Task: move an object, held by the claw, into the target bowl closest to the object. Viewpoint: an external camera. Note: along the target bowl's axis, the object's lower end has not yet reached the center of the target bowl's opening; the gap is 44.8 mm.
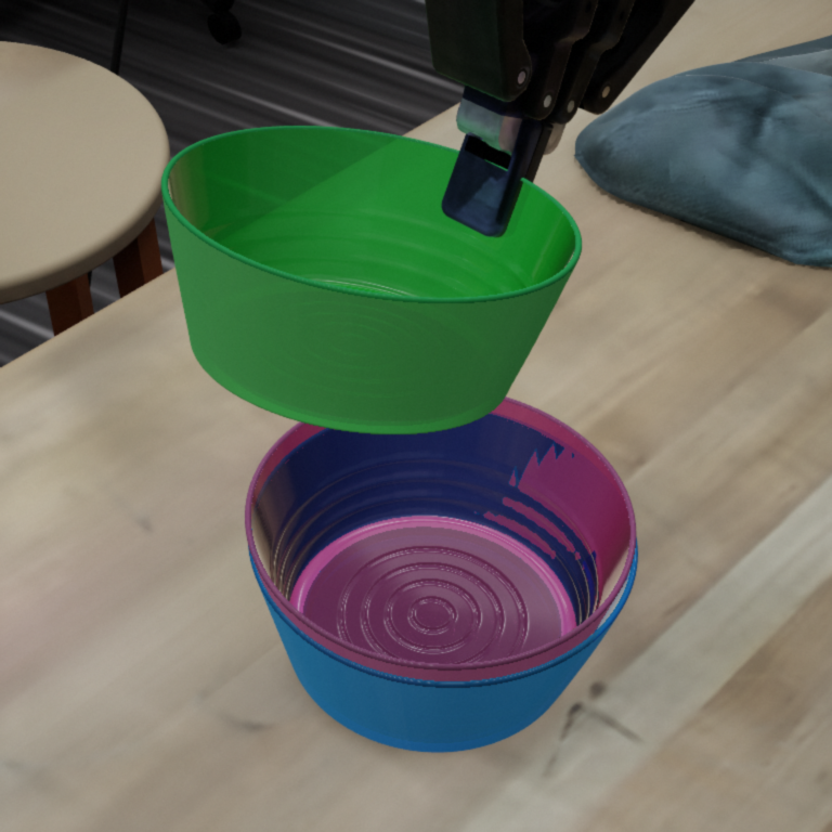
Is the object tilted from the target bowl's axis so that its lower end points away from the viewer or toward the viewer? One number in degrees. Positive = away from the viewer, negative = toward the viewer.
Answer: -13
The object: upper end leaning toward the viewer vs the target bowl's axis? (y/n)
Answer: no
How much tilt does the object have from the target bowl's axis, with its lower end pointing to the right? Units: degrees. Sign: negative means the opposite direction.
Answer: -6
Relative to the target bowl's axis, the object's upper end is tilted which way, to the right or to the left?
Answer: right
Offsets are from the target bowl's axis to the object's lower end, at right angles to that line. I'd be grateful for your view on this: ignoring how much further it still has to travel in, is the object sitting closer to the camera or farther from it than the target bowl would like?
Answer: farther
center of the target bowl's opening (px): x=440, y=514
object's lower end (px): x=350, y=359
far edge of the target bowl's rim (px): x=444, y=388
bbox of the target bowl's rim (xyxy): [251, 389, 628, 662]
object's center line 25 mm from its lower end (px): x=363, y=283
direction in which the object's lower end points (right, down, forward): [-0.17, 0.86, 0.48]
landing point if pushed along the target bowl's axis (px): x=346, y=468
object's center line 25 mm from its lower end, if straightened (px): x=352, y=292
